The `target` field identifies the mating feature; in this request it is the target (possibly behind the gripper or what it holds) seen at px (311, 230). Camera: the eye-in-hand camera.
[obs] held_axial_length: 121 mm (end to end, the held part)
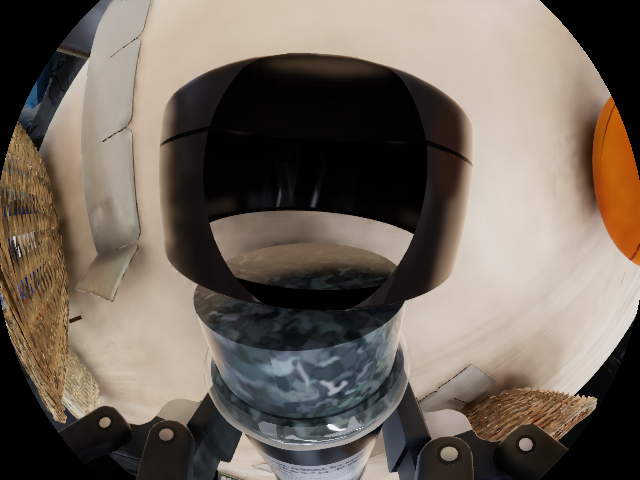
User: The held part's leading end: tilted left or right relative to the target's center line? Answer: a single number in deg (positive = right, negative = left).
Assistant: -5.6

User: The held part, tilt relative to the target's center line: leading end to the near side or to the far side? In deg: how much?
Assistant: 0.4 deg to the far side

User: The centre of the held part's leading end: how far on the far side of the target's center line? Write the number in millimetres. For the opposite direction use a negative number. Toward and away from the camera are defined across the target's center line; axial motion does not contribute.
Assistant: +0.3

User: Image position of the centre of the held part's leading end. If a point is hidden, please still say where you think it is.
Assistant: x=299, y=275

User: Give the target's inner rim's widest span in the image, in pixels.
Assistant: 243

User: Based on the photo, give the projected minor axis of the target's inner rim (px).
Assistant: 76

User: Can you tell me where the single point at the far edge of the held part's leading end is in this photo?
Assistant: x=302, y=243

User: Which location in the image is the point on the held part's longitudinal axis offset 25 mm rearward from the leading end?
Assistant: x=307, y=362

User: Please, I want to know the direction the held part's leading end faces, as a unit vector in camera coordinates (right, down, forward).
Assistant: [-0.03, -0.96, -0.29]

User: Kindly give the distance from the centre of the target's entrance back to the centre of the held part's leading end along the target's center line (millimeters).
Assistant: 9.1

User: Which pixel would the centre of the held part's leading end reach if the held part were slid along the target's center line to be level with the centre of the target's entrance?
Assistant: x=300, y=230
